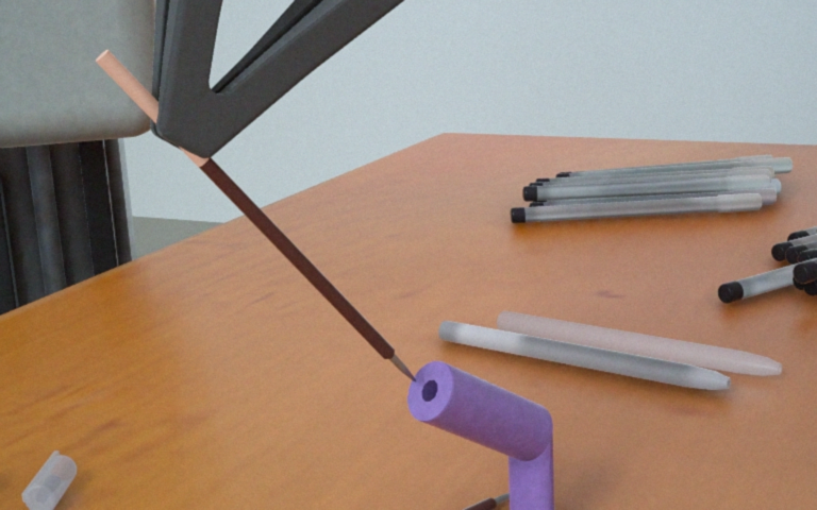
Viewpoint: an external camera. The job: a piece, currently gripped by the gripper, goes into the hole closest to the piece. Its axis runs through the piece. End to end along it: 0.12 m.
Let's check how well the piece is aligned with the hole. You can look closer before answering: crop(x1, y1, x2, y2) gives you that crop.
crop(370, 310, 480, 420)
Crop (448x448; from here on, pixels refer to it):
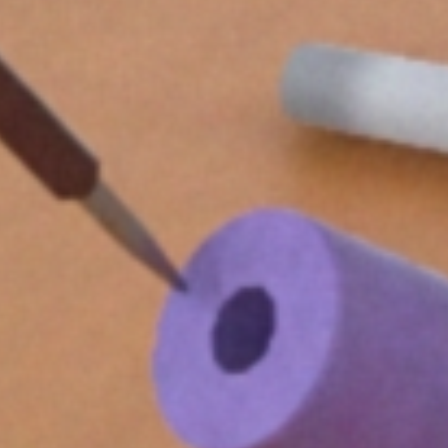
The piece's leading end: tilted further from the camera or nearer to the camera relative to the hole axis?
nearer
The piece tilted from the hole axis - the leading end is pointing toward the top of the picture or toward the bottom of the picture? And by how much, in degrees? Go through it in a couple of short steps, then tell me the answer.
Leading end at (188, 293)
10 mm back along its center line: (95, 197)
If it were straight, that would be at (80, 248)
The difference has a component of 53.2 px toward the top of the picture
At about 15.37 px/mm, that's 53.2 / 15.37 = 3.5 mm
Its tail end leans asin(3.5 / 10) = 20° that way, so its leading end points toward the bottom of the picture
Answer: 20 degrees down
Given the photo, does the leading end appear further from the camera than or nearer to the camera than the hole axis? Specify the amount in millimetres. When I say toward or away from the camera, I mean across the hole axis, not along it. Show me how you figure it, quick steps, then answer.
Leading end at (188, 293), hole at (243, 329)
Gap along the axis ≈ 4.0 mm
Pushed straight in, it lands at (229, 311)
Its miss has a component of 19.7 px further from the camera
Scale that way ≈ 9.95 px/mm
Offset = 19.7 / 9.95 = 2.0 mm
Answer: 2.0 mm further
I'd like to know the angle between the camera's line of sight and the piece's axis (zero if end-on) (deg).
61
